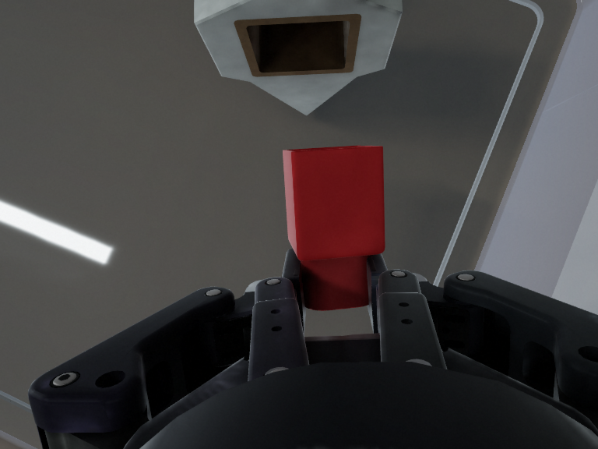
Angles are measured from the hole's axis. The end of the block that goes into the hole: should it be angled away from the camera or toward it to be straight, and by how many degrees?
Away from the camera, 17°
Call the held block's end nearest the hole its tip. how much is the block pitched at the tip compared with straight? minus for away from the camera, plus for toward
+17°
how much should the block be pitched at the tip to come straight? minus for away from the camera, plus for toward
-17°
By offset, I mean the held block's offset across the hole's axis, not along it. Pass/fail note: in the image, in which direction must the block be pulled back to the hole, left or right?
Left
